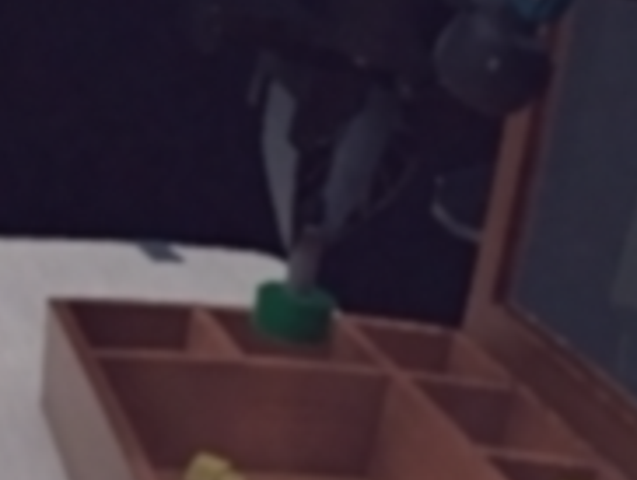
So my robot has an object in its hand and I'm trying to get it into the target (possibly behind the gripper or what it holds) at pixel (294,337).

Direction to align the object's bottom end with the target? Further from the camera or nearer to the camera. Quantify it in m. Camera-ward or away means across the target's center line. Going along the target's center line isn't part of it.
Hard to tell from this view: probably between 0.0020 m nearer and 0.0180 m further. A closer look or another angle would help.

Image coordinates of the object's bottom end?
(290, 331)

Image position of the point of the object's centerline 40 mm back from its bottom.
(307, 239)

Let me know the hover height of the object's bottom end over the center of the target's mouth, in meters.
0.0033 m

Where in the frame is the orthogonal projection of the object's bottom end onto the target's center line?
(295, 329)

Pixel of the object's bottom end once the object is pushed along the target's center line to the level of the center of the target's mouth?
(288, 339)
